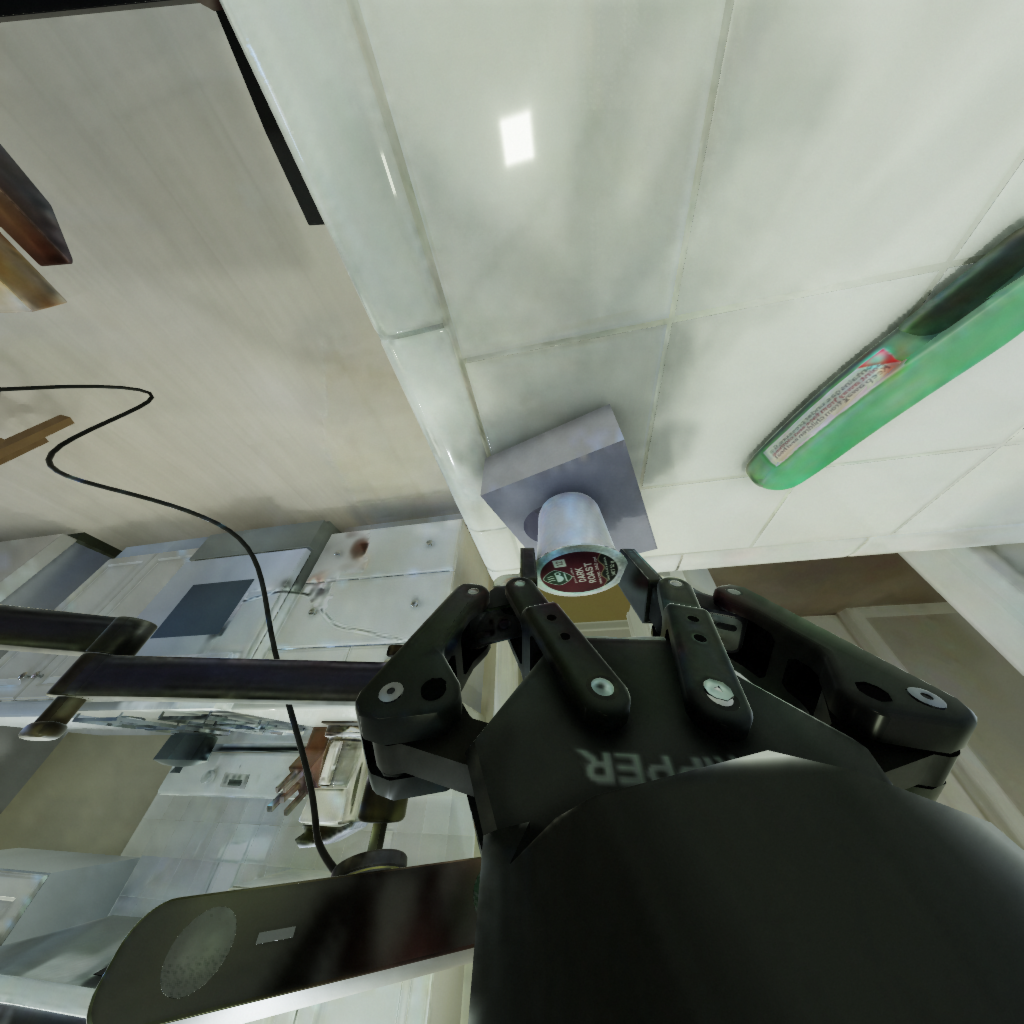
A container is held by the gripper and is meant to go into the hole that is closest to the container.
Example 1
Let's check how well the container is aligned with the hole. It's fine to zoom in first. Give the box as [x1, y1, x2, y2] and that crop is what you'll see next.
[480, 410, 650, 580]
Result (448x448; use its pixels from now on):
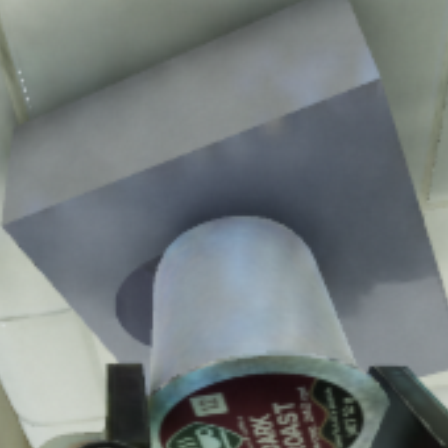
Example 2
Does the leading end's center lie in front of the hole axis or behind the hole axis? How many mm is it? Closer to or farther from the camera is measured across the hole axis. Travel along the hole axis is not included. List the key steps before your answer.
Leading end at (231, 265), hole at (198, 304)
Gap along the axis ≈ 0.4 mm
Pushed straight in, it lands at (231, 264)
Its miss has a component of 36.0 px toward the viewer
Scale that way ≈ 2.61 px/mm
Offset = 36.0 / 2.61 = 13.8 mm
=> In front, 13.8 mm
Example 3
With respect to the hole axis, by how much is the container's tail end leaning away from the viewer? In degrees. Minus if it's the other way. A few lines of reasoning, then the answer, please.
Leading end at (231, 265)
30 mm back along its center line: (248, 367)
If it were straight, that would be at (247, 368)
The difference has a component of 1.4 px toward the viewer
At about 2.65 px/mm, that's 1.4 / 2.65 = 0.5 mm
Its tail end leans asin(0.5 / 30) = 1° that way, so its leading end points away from the viewer
=> -1
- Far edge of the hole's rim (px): (206, 353)
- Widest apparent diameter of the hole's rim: 170 px
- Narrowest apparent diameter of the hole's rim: 106 px
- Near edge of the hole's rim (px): (190, 247)
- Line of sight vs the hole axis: 51°
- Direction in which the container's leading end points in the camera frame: [0.01, -0.73, 0.69]
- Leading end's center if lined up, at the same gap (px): (199, 306)
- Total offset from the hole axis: 16.6 mm
